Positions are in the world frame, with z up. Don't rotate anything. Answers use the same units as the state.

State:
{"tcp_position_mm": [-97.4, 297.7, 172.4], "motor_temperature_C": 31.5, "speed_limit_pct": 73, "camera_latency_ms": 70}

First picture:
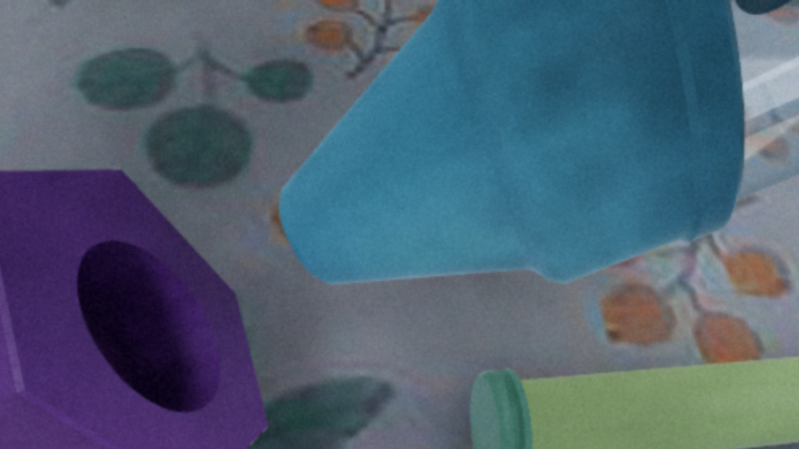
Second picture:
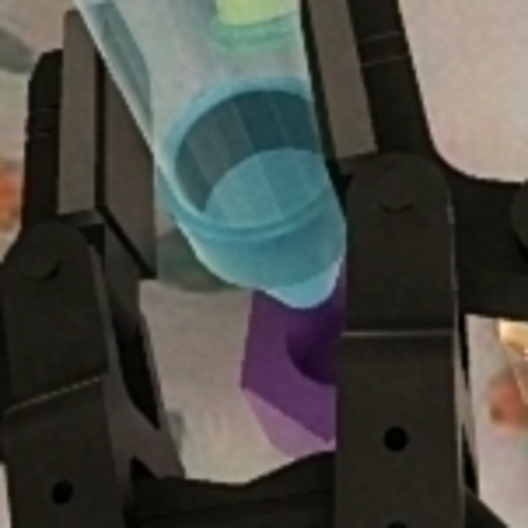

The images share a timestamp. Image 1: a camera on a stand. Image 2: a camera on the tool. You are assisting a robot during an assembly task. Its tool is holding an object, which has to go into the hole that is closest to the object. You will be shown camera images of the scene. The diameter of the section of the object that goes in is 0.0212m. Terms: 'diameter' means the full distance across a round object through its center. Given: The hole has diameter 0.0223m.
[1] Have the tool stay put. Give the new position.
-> [-97.4, 297.7, 172.4]
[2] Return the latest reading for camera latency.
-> 70 ms
